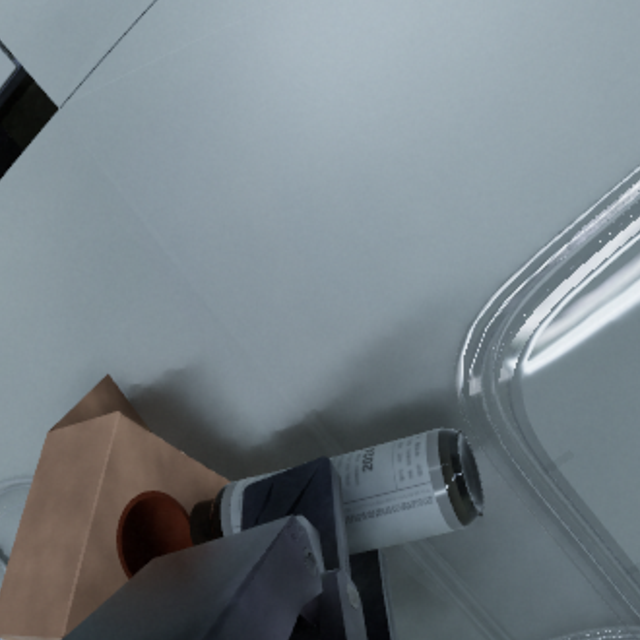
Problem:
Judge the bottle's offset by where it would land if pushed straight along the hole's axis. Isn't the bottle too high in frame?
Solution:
Yes

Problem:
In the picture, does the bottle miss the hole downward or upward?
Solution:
It misses upward in the picture.

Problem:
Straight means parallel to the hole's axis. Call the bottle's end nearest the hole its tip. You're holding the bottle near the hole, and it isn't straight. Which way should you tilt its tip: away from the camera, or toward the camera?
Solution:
away

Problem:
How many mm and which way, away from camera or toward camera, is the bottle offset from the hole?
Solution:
13.4 mm away from the camera.

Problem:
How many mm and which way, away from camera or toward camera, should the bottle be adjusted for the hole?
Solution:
13.4 mm toward the camera.

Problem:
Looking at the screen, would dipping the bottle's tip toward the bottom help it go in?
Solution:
No
